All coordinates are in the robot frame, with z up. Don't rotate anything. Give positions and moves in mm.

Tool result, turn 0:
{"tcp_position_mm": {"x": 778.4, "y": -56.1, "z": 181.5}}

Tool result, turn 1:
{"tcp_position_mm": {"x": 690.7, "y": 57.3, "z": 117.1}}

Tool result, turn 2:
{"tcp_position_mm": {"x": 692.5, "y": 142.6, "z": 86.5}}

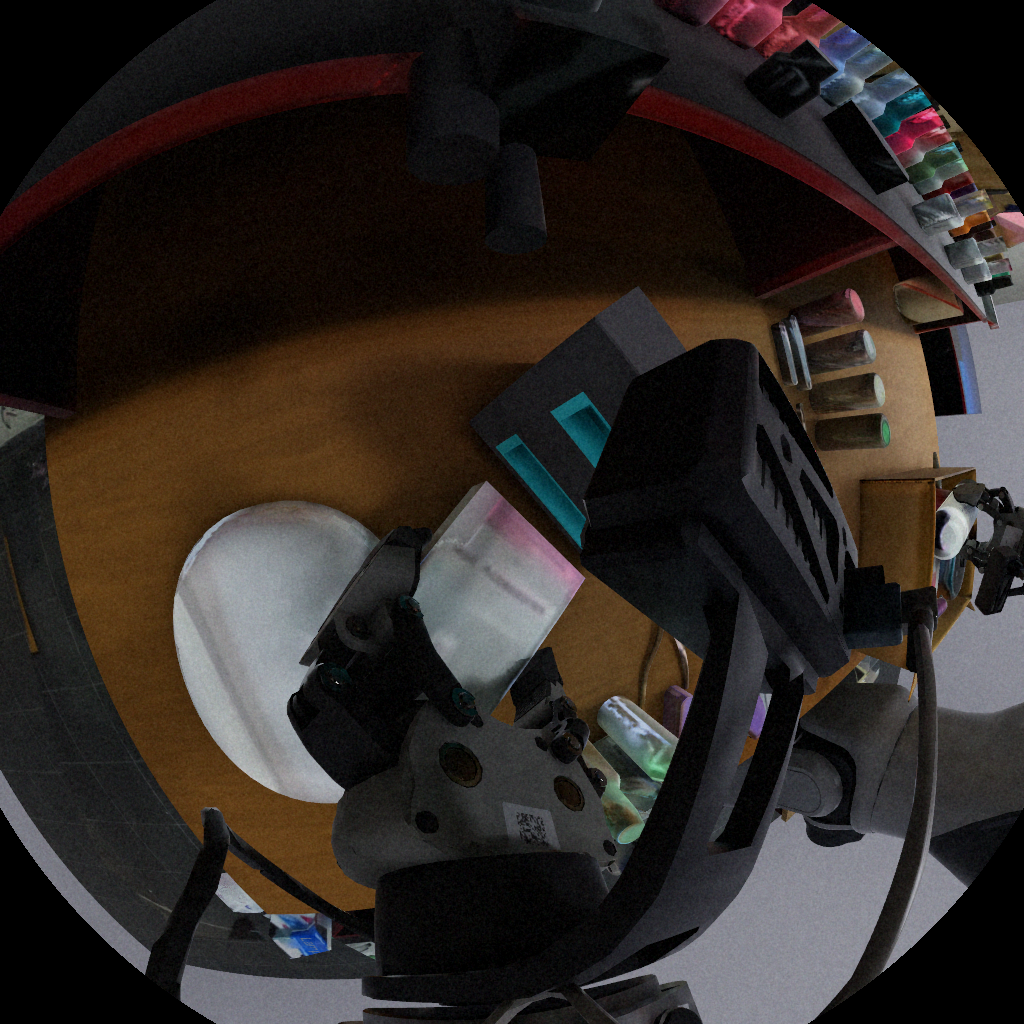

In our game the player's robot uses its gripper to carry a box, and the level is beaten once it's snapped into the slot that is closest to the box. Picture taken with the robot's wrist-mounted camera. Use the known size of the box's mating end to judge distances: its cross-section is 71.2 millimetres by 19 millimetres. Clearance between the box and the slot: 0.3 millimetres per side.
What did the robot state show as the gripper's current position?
{"x": 692.5, "y": 142.6, "z": 86.5}
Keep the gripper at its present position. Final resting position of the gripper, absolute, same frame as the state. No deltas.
{"x": 692.5, "y": 142.6, "z": 86.5}
